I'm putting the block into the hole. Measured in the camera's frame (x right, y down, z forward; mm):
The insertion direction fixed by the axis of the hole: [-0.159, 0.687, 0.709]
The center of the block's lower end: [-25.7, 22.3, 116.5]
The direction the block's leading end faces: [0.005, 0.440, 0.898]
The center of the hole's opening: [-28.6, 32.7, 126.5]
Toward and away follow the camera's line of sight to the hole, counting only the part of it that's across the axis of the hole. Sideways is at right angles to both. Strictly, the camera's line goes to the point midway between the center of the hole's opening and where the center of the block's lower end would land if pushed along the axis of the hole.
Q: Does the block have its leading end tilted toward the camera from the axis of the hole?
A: no
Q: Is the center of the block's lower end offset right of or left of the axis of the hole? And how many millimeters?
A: right, 0.7 mm
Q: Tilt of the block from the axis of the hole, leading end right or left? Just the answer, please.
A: right
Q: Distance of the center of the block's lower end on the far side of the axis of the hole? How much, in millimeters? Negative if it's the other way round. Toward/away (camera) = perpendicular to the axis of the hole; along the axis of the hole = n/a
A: 0.4
